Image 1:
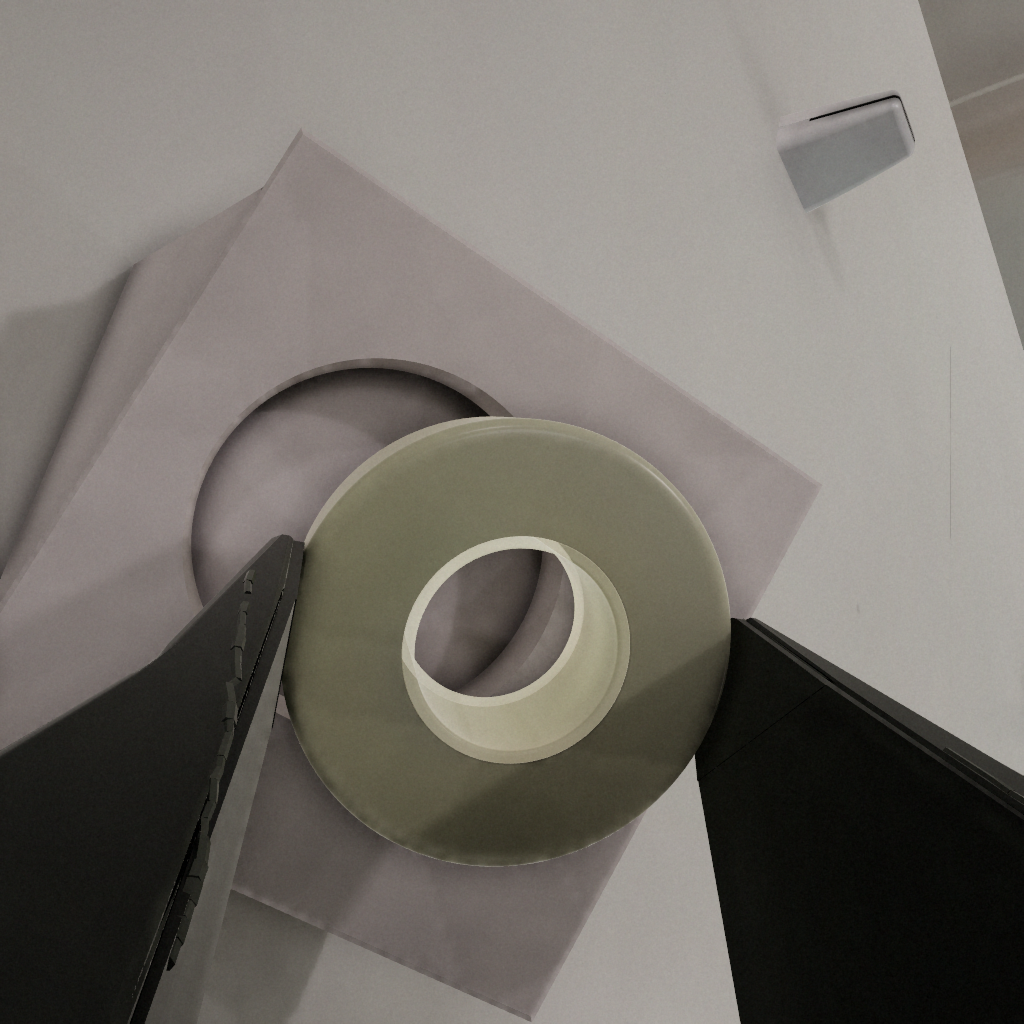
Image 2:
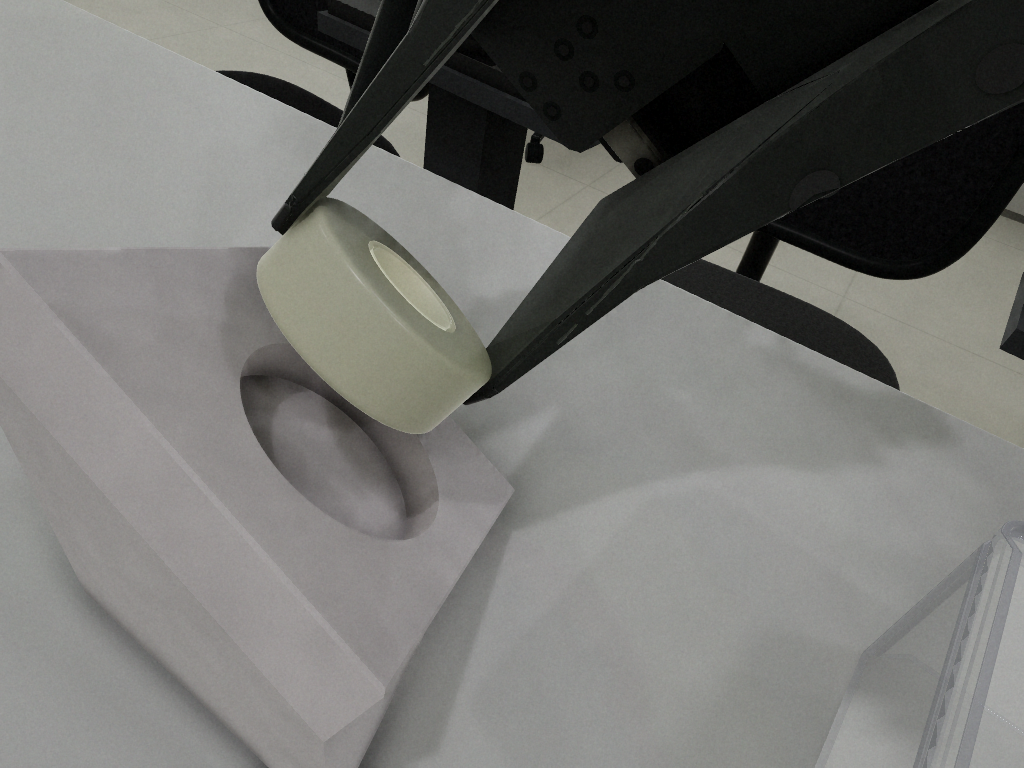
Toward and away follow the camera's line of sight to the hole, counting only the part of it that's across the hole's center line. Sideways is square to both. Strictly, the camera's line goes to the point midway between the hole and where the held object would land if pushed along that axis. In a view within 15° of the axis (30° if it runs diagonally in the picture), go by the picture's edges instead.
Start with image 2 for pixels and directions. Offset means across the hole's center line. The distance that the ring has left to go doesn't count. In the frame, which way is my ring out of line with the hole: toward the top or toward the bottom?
top
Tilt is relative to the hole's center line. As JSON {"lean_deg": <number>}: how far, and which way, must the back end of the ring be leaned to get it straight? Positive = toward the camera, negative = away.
{"lean_deg": 5}
